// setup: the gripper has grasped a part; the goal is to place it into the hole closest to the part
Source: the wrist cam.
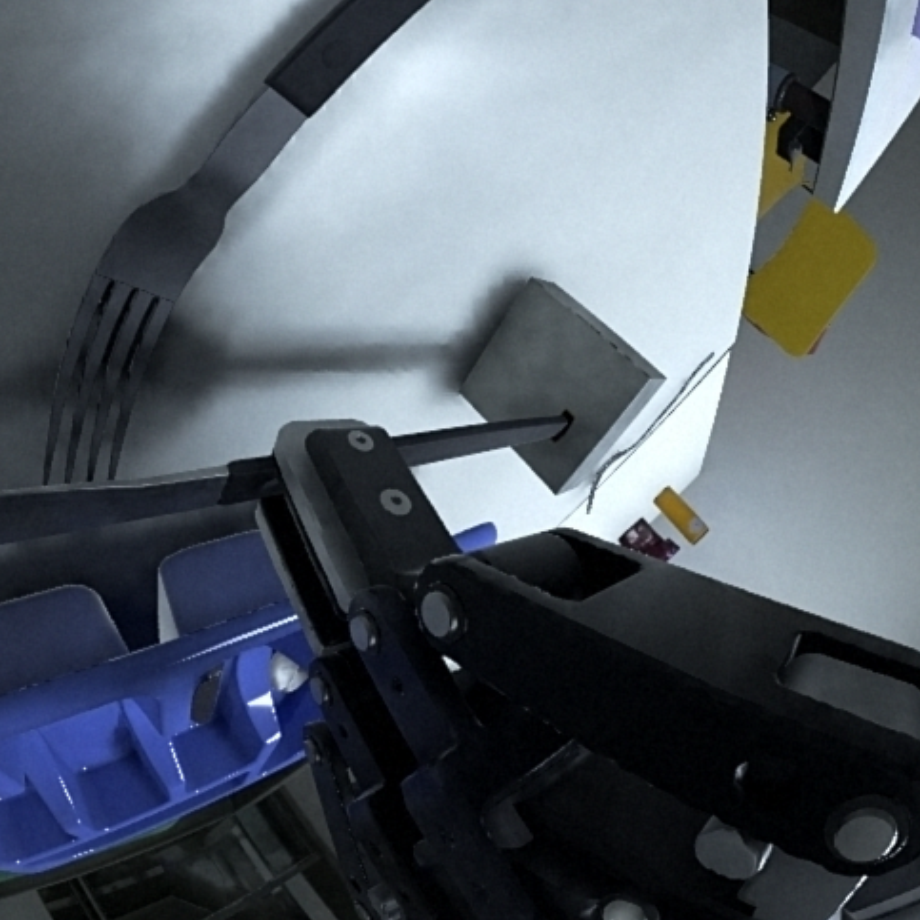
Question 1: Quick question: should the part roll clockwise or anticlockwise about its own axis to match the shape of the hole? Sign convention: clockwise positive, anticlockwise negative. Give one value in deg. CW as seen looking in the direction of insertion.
-13
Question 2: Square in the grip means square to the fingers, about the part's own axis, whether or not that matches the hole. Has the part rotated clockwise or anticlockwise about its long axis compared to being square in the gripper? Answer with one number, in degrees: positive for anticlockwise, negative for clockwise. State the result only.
-13
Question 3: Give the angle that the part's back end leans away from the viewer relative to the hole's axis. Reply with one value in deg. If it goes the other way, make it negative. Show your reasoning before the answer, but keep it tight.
If it were straight, the part would be seen about 29° from end-on
It's seen about 33° from end-on
Its back end leans 33 - 29 = 4° away from the viewer, so its leading end points toward the viewer
So: 4
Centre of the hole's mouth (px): [560, 426]
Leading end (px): [558, 426]
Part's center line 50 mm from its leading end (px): [453, 444]
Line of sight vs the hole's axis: 29°
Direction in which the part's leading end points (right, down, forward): [0.71, -0.14, 0.69]
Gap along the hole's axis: 0.9 mm
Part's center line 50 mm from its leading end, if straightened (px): [464, 444]
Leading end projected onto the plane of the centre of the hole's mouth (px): [559, 426]
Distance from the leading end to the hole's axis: 0.6 mm
